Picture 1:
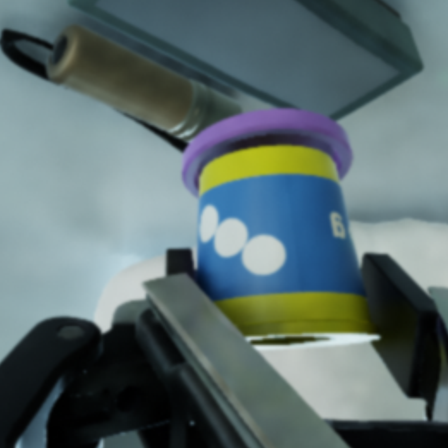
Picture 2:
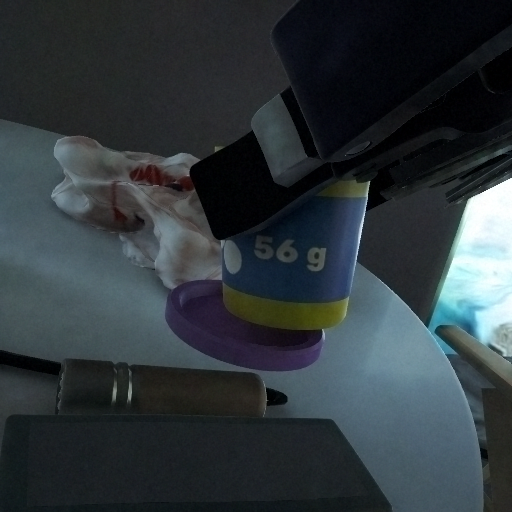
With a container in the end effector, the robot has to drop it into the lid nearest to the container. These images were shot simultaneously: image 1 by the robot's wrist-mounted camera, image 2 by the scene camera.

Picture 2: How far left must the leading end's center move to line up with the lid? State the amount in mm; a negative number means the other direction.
+10.4

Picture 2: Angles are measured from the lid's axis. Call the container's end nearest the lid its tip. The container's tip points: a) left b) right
b

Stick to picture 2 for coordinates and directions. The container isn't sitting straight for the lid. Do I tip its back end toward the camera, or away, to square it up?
Toward

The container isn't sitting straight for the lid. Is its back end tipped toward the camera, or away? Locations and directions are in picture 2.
Away

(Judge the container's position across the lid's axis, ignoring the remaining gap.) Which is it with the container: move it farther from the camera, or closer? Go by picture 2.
Move it farther from the camera, 2.8 mm.

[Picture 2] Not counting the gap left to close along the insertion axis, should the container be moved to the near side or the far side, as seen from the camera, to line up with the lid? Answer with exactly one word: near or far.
far
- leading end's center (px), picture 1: (266, 170)
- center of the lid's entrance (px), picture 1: (266, 174)
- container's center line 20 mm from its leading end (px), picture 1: (272, 239)
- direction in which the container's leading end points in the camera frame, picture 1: [-0.03, -0.93, 0.36]
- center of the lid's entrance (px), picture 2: (248, 311)
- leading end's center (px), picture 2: (283, 310)
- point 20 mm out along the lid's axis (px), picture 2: (264, 252)
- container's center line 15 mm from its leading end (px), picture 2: (289, 262)
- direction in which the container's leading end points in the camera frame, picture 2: [-0.10, 0.98, 0.20]
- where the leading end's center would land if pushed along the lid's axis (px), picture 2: (279, 324)
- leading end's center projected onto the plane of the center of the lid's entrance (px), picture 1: (264, 155)
